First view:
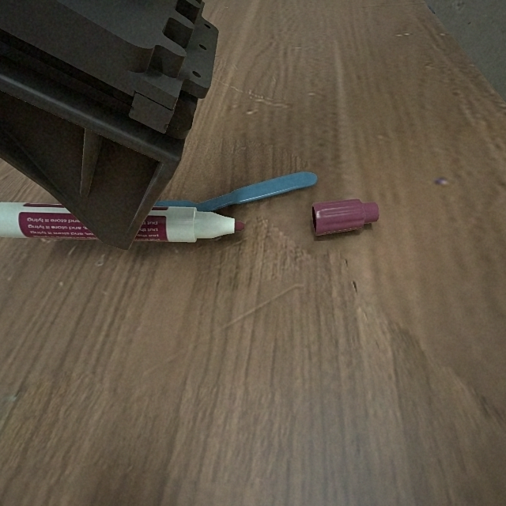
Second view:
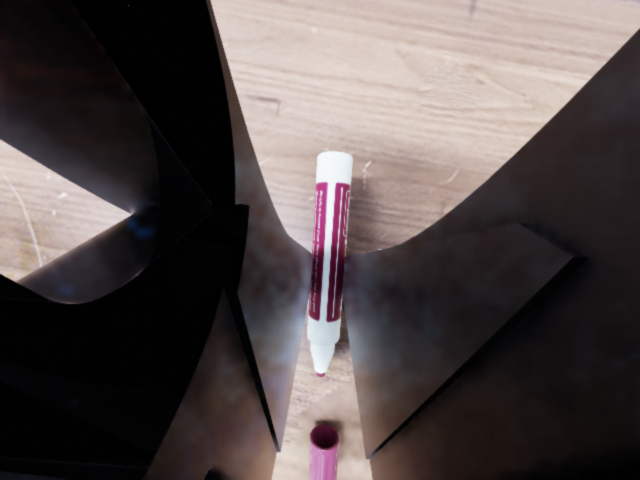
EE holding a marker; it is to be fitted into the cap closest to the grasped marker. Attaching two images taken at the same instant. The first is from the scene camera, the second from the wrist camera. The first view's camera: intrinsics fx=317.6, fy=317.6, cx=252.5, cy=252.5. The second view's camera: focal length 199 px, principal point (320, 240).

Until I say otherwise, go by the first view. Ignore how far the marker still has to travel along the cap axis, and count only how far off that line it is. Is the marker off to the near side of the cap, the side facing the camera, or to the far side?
near
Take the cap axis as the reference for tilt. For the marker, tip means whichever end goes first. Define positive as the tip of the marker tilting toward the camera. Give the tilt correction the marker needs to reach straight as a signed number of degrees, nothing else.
8.8
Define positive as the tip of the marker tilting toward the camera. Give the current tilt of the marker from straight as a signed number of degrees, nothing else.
-8.8
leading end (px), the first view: (244, 226)
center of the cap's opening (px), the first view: (314, 219)
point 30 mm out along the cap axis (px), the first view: (256, 226)
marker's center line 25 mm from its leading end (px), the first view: (193, 224)
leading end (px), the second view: (320, 376)
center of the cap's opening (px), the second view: (324, 436)
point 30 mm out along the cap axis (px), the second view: (327, 380)
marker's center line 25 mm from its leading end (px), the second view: (323, 334)
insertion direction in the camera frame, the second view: [-0.06, 0.99, -0.08]
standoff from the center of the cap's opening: 35.7 mm
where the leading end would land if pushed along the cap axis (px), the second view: (316, 446)
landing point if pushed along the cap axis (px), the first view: (315, 217)
